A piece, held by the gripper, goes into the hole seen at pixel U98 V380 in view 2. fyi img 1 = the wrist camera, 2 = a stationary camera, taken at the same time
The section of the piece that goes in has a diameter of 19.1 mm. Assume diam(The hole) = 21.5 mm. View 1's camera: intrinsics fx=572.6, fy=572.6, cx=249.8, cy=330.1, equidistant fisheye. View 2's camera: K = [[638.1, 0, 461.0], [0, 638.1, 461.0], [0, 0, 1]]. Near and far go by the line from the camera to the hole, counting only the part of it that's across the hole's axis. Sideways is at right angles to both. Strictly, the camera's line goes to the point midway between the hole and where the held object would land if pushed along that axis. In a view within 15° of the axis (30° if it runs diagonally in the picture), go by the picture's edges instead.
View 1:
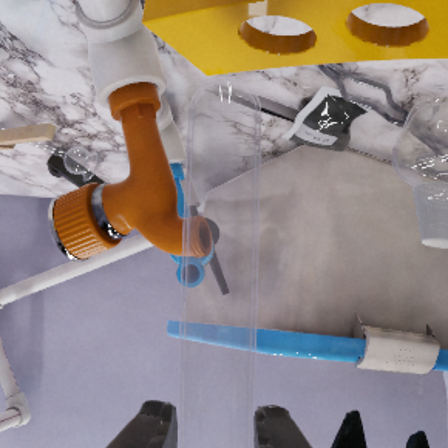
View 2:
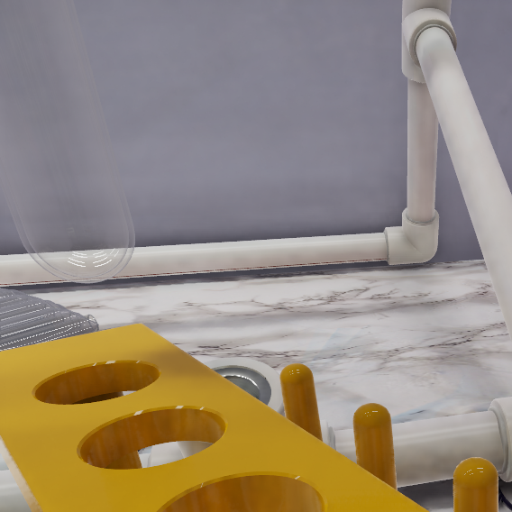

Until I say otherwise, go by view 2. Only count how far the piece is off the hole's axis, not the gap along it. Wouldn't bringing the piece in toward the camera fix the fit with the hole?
Yes
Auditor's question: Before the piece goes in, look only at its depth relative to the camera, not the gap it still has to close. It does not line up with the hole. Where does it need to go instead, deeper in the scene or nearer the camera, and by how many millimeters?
Nearer the camera, 12 mm
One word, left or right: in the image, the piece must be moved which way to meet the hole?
left
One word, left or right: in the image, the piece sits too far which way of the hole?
right
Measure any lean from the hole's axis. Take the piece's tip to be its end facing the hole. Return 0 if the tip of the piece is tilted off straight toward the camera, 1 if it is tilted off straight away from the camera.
1
